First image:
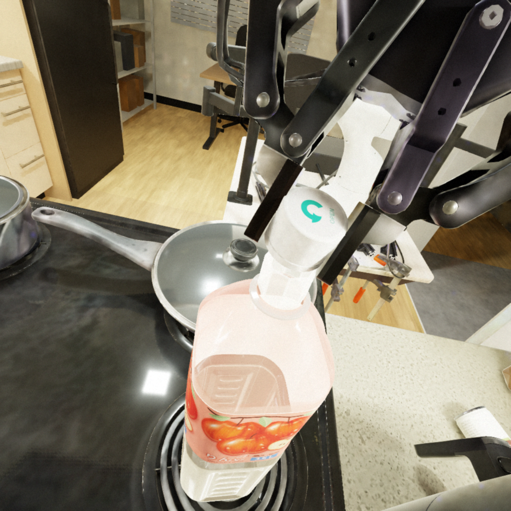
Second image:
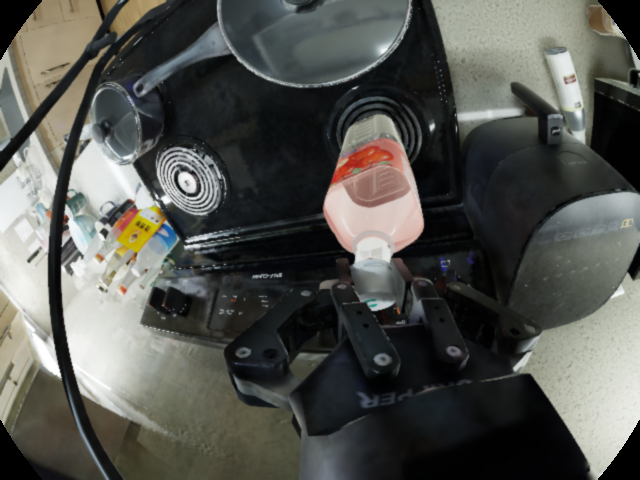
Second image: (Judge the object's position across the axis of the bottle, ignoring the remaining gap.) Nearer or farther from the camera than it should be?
nearer

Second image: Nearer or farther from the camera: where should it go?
farther

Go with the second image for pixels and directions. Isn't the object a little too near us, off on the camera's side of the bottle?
Yes

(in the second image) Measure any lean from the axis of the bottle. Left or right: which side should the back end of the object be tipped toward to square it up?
Left

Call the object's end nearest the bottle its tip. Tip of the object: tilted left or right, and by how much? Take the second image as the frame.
Left by 10°

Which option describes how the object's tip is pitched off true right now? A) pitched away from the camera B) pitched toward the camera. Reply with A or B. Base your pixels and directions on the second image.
B

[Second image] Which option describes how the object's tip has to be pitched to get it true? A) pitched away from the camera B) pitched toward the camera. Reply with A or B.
A

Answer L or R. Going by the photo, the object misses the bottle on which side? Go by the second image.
L

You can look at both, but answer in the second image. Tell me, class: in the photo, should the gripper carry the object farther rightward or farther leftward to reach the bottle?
It should carry it farther rightward.
